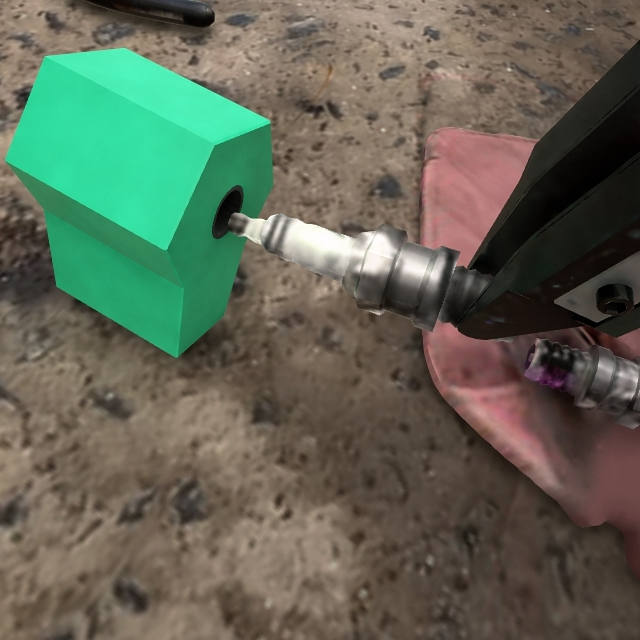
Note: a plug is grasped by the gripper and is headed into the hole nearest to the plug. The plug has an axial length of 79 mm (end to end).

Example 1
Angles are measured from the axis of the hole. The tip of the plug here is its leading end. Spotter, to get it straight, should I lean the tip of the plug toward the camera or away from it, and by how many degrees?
Toward the camera, 4°
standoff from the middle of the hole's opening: 3 mm
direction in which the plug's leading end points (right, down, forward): [-0.92, -0.32, 0.22]
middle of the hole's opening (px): (228, 212)
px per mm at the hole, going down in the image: 3.7
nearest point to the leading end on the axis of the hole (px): (236, 217)
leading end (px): (232, 222)
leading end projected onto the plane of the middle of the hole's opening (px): (224, 217)
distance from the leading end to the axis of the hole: 2 mm
